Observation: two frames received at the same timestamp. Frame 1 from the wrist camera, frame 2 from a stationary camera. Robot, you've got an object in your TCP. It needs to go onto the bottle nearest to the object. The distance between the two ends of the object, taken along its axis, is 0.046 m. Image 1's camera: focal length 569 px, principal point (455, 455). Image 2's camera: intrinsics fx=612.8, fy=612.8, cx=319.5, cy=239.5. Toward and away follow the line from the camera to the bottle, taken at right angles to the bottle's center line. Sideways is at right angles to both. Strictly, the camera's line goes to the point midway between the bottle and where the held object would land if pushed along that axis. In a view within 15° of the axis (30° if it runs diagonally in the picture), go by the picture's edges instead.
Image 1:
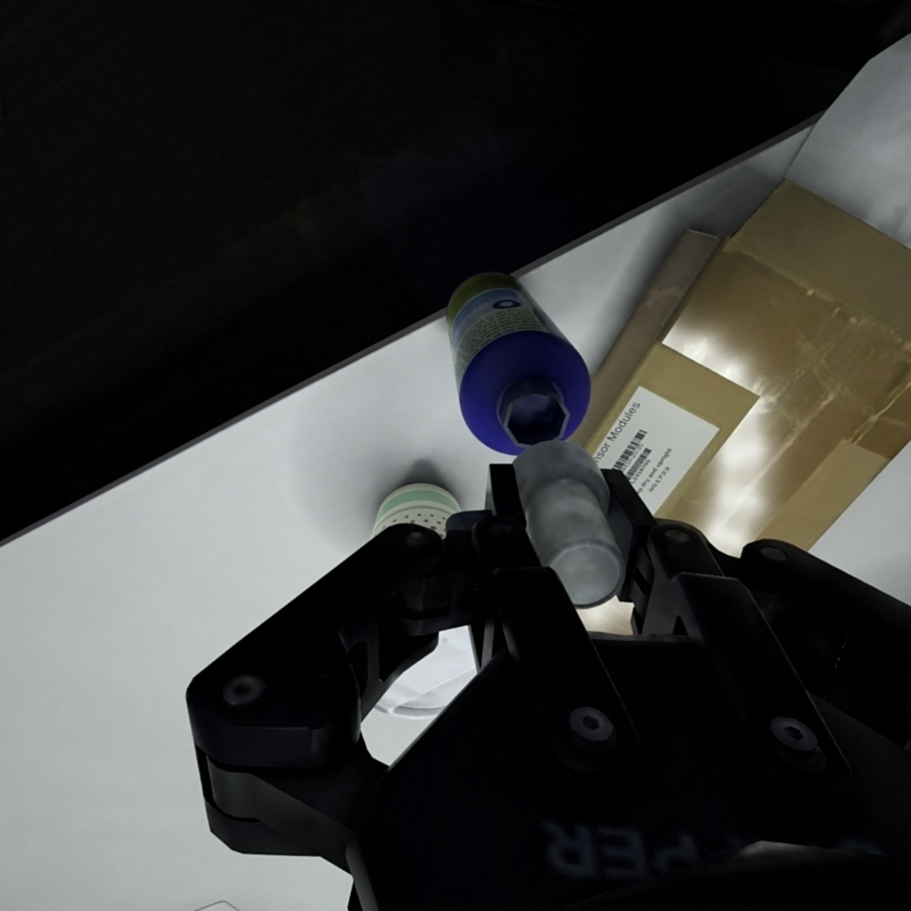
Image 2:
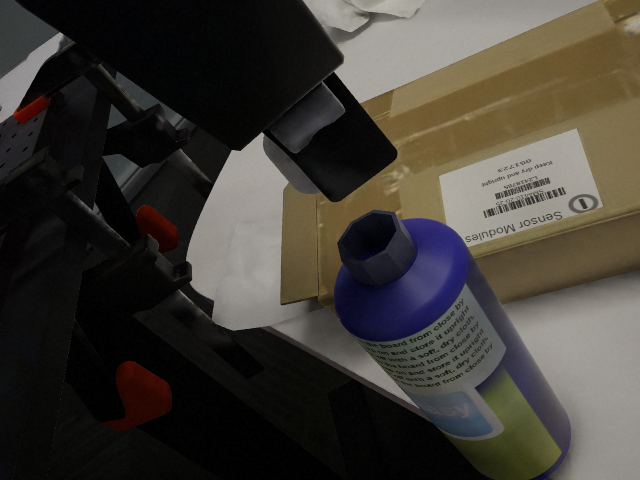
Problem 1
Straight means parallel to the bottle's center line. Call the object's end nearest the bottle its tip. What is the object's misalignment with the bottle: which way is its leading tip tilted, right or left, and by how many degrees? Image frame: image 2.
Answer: Right, 3.4 degrees
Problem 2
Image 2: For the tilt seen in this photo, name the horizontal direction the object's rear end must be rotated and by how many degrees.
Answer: Right, 3.4°
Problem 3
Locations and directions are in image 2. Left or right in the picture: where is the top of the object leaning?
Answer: Left
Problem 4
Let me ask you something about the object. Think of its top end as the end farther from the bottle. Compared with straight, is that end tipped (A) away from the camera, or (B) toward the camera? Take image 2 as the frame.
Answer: B
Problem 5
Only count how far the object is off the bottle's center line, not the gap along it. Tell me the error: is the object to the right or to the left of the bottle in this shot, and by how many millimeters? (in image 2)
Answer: To the right, 6 millimeters
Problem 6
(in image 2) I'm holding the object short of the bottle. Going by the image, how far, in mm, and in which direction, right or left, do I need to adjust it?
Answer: 6 mm, left
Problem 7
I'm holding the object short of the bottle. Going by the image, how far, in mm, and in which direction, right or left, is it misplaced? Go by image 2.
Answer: 6 mm, right
